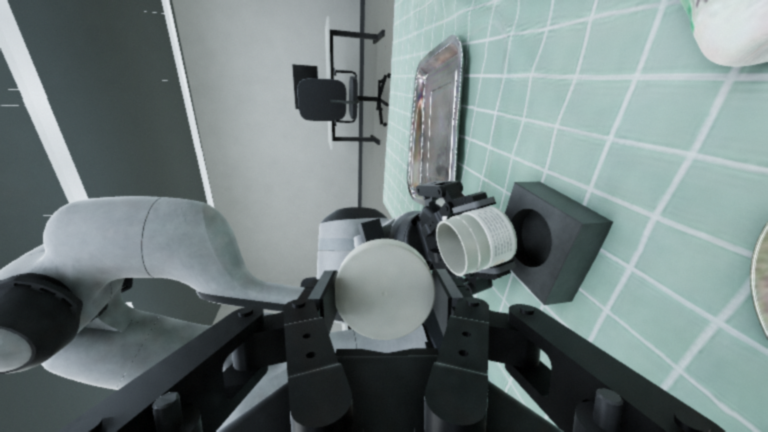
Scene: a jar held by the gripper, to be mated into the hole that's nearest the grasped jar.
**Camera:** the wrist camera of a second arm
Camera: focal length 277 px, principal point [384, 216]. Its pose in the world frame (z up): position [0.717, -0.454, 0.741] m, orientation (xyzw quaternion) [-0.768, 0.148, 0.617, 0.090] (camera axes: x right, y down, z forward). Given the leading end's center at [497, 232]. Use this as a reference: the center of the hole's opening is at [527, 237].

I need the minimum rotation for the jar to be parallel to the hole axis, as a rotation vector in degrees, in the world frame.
[-12, 3, 0]
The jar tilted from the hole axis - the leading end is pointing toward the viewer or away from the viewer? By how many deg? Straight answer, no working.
0 degrees
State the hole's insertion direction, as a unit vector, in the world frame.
[0.00, 0.00, -1.00]
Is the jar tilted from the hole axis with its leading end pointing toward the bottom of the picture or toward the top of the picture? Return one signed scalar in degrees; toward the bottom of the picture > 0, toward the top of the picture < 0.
-13
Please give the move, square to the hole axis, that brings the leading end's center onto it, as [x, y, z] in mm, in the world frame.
[-2.3, -5.8, 0.0]
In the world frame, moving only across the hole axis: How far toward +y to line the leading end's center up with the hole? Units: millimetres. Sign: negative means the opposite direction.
-6
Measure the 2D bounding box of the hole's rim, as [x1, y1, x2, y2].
[508, 208, 551, 267]
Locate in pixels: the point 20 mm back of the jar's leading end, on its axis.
[477, 239]
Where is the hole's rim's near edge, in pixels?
[551, 236]
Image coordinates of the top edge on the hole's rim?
[524, 208]
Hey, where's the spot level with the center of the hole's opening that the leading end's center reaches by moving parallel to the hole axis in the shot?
[527, 230]
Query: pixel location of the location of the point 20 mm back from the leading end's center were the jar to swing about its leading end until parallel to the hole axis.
[476, 233]
